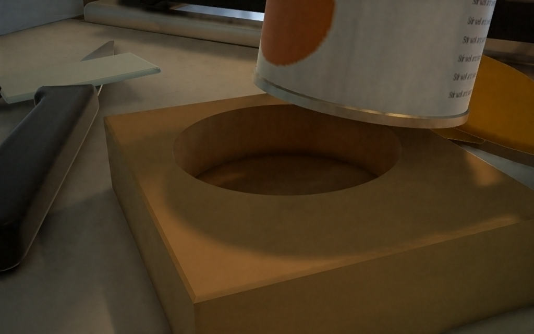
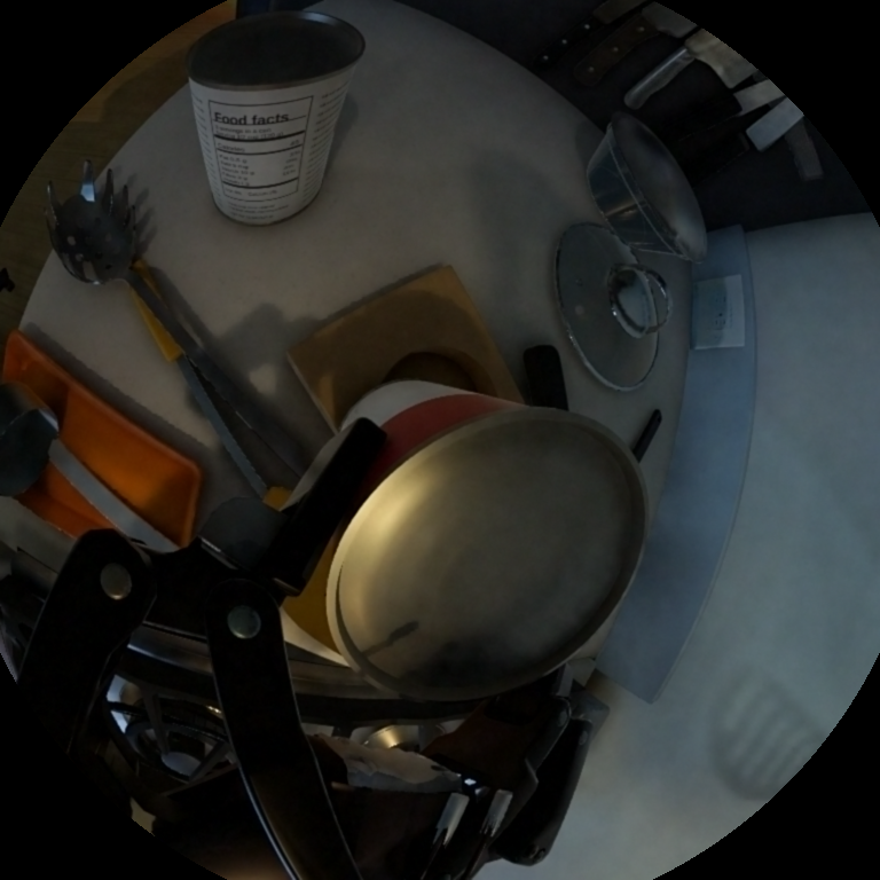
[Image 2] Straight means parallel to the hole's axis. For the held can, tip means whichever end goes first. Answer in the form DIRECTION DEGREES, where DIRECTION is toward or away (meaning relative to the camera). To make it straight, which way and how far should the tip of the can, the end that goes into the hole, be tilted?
toward 7.1
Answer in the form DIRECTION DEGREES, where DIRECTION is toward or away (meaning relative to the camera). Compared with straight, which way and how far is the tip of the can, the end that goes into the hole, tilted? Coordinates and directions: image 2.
away 7.1
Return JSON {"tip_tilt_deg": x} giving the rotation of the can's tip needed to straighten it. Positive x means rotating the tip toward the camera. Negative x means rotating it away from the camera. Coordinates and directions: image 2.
{"tip_tilt_deg": 7.1}
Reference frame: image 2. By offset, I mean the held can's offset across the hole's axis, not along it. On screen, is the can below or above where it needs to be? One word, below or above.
below
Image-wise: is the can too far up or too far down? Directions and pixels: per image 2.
Too far down
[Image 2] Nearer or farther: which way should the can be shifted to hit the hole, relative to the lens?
Farther
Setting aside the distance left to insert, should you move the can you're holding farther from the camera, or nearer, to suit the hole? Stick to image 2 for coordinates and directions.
Farther
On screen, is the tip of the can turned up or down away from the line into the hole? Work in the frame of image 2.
up
